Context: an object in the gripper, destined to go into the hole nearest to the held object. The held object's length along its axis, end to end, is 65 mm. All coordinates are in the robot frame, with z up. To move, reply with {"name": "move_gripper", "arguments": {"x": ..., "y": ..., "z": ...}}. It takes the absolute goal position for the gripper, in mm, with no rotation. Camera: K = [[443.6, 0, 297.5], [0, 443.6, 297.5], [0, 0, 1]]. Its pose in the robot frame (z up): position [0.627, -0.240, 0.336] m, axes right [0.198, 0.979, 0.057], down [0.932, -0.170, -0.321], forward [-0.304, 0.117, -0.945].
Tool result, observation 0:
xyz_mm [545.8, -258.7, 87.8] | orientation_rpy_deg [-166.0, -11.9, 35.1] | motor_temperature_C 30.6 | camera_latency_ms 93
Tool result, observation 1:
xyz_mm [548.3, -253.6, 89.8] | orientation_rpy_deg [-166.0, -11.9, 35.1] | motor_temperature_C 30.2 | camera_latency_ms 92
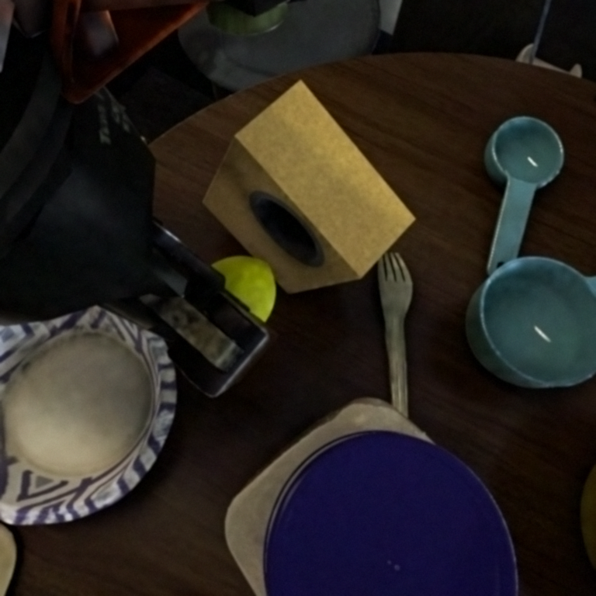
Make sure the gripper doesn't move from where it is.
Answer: {"name": "move_gripper", "arguments": {"x": 548.3, "y": -253.6, "z": 89.8}}

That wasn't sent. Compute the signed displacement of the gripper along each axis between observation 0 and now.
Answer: [2.5, 5.1, 2.0]
